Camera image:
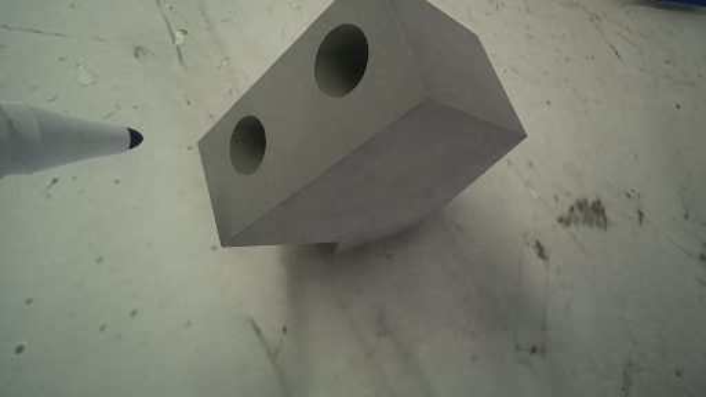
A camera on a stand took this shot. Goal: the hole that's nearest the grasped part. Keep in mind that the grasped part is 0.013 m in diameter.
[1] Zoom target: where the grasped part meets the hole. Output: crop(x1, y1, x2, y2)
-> crop(0, 0, 390, 390)
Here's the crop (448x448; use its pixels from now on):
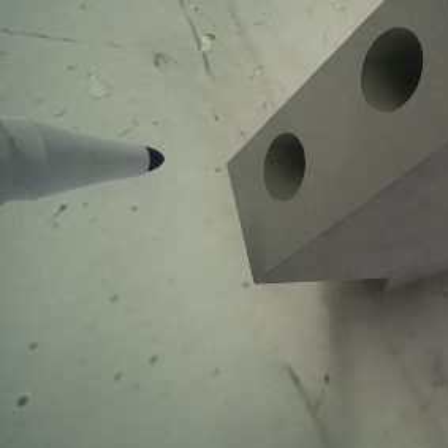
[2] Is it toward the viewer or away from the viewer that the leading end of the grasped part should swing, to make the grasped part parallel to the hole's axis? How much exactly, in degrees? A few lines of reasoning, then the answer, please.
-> If it were straight, the grasped part would be seen about 67° from end-on
It's seen about 52° from end-on
Its rear end leans 67 - 52 = 15° toward the viewer, so its leading end points away from the viewer
Answer: Toward, 15°
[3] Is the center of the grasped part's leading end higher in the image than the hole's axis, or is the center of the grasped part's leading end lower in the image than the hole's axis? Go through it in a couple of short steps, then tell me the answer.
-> Leading end at (164, 158), hole at (283, 167)
Gap along the axis ≈ 26.7 mm
Pushed straight in, it lands at (287, 175)
Its miss has a component of 7.6 px toward the bottom of the picture
Scale that way ≈ 4.58 px/mm
Offset = 7.6 / 4.58 = 1.7 mm
Answer: Lower
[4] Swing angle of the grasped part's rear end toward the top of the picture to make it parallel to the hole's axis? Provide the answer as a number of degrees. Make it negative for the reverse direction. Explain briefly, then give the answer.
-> Leading end at (164, 158)
20 mm back along its center line: (44, 159)
If it were straight, that would be at (30, 140)
The difference has a component of 16.8 px toward the bottom of the picture
At about 6.78 px/mm, that's 16.8 / 6.78 = 2.5 mm
Its rear end leans asin(2.5 / 20) = 7° that way, so its leading end points toward the top of the picture
Answer: 7
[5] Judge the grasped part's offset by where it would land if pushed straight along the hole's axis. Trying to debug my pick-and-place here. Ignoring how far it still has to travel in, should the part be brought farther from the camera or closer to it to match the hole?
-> Farther
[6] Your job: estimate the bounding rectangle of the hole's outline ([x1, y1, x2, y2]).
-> [263, 132, 305, 202]
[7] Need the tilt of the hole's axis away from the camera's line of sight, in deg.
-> 55°
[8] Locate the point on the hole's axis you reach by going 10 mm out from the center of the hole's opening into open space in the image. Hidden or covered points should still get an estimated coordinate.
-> (243, 161)
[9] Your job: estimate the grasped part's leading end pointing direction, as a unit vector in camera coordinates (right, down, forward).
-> [0.46, -0.12, 0.88]
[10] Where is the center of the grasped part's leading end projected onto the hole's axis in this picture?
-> (160, 148)
